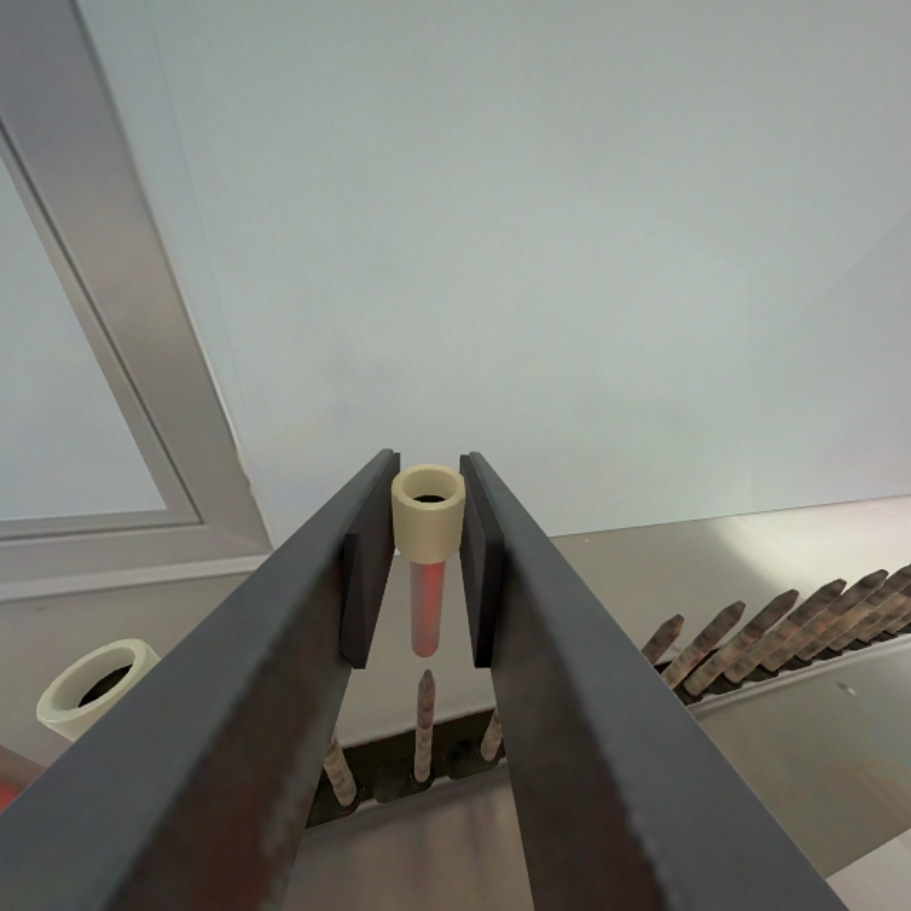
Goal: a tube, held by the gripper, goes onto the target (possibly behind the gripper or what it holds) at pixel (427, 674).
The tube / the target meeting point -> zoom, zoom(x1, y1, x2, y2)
zoom(350, 560, 500, 710)
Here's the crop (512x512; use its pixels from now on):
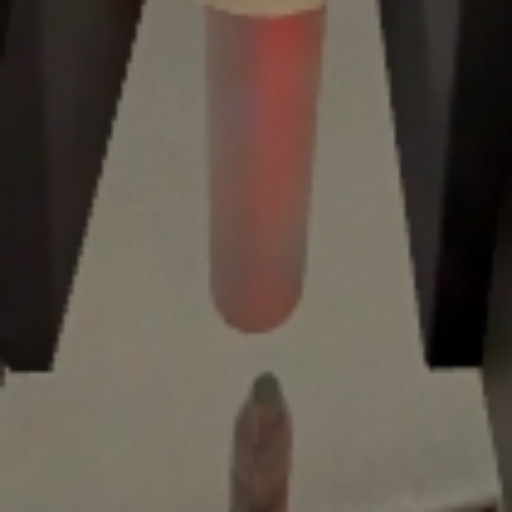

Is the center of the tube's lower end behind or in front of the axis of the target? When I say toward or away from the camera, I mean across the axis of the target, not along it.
behind

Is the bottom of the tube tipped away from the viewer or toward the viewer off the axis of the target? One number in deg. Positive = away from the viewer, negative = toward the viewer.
2

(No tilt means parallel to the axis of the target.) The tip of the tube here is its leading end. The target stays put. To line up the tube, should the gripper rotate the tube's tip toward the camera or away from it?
Rotate the tip 2° toward the camera.

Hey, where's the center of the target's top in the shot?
(265, 390)

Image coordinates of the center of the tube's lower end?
(257, 280)

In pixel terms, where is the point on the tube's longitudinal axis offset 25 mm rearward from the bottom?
(260, 170)

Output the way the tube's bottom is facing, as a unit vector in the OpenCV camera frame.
[-0.07, 0.86, 0.50]

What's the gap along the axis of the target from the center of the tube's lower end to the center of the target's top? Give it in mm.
22.3 mm

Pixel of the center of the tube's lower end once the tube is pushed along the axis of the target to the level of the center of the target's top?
(253, 365)
